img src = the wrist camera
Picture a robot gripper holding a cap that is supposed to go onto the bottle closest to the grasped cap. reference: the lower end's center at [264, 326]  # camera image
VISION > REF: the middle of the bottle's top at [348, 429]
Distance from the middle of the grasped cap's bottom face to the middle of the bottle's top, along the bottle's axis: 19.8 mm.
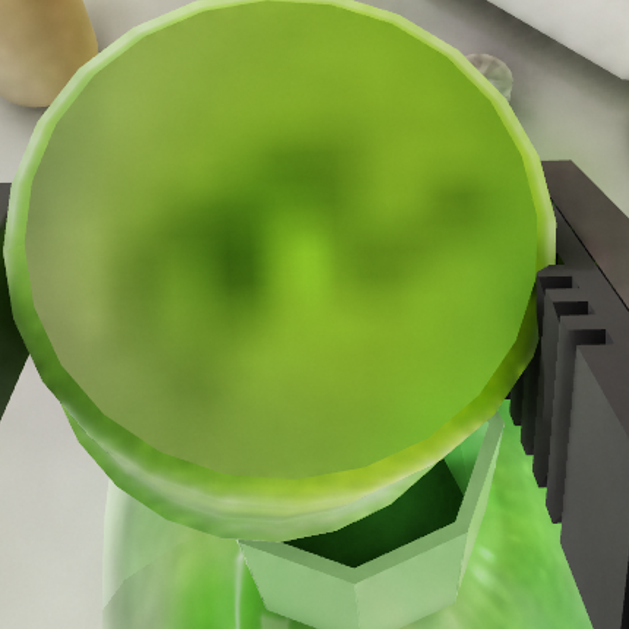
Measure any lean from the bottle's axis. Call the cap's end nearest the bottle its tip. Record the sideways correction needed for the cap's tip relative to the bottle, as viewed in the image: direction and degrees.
Right, 2.3°

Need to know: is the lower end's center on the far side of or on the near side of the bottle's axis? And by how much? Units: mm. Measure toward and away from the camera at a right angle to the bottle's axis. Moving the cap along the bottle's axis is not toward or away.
far side, 3 mm

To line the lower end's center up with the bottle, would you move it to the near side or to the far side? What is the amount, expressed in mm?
near side, 3 mm

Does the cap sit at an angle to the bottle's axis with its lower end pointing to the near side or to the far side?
far side

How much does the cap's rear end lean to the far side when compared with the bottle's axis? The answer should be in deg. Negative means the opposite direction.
-12.6

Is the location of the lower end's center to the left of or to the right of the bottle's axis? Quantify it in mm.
left, 6 mm

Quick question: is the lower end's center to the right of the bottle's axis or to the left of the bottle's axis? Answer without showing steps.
left
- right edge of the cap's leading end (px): [477, 297]
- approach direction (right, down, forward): [0.07, 0.41, 0.91]
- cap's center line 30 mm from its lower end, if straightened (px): [223, 126]
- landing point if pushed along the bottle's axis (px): [281, 410]
